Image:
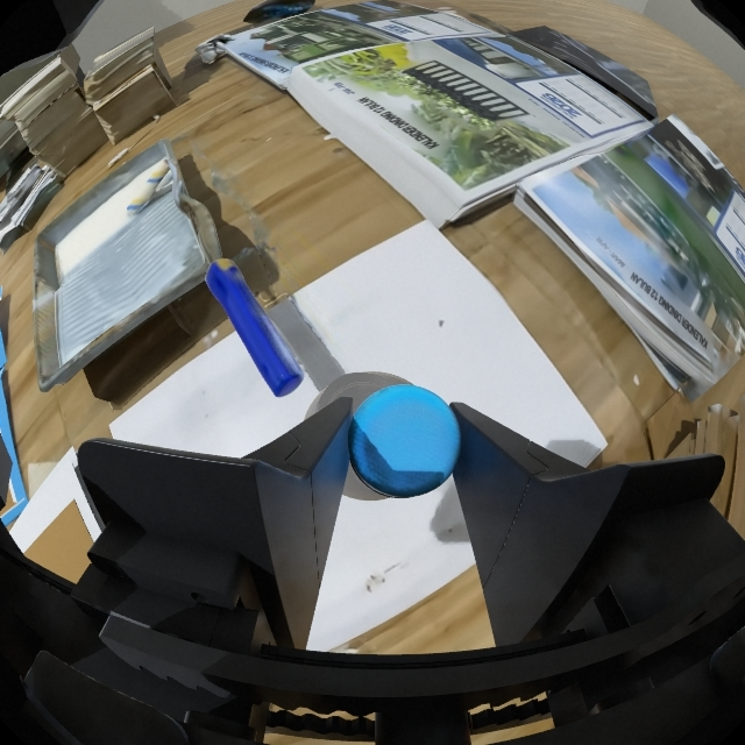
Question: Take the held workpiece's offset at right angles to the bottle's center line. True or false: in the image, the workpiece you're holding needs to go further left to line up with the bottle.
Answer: True
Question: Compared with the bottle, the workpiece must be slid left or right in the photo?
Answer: Left
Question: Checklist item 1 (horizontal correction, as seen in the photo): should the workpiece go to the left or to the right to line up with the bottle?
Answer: Left
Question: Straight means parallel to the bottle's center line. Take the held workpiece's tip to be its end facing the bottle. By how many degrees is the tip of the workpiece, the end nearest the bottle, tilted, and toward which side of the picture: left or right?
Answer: 4.5° to the left
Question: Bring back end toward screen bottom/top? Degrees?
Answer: Toward screen bottom, 3.3°
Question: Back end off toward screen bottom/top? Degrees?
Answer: Toward screen top, 3.3°
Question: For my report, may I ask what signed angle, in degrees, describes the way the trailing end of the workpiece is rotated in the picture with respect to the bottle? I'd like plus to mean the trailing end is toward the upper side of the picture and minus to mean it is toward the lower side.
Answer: +3.3°
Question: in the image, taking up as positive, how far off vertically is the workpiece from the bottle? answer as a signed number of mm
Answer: -12.1 mm
